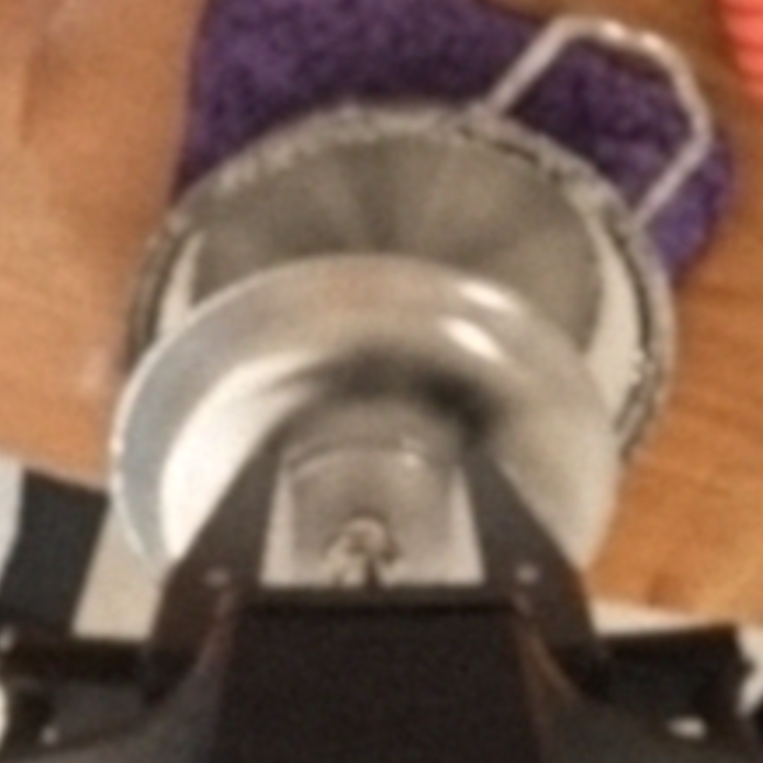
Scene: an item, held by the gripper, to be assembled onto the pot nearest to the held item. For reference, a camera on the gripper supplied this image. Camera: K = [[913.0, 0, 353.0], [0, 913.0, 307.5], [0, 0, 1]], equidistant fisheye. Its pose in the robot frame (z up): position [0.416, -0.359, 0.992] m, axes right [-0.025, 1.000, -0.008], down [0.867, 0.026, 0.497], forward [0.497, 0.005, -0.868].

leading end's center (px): (363, 495)
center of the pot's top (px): (398, 380)
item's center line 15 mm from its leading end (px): (363, 545)
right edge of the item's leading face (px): (615, 484)
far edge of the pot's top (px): (401, 574)
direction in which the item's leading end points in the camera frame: [0.01, -0.40, 0.91]
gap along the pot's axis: 11.4 mm
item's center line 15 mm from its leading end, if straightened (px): (363, 552)
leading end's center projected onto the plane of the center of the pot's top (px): (363, 457)
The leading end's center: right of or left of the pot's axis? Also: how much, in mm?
left, 7.1 mm
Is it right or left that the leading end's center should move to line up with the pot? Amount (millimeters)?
right, 7.1 mm
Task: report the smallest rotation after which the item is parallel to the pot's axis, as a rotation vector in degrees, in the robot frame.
[0, 6, 0]
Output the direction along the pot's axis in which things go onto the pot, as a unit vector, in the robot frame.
[0.00, 0.00, -1.00]
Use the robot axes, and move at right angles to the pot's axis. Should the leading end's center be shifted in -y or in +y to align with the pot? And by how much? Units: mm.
+y, 6.0 mm
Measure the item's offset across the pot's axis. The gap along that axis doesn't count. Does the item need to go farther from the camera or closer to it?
Closer to the camera, by 18.1 mm.
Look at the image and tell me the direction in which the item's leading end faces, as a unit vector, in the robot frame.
[0.10, 0.01, -0.99]
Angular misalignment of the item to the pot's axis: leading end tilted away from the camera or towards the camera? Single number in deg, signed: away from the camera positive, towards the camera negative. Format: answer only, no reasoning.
6
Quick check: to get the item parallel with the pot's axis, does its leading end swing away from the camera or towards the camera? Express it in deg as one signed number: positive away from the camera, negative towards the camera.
-6
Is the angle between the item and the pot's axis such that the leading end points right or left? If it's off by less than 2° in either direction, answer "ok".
ok
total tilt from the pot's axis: 6°
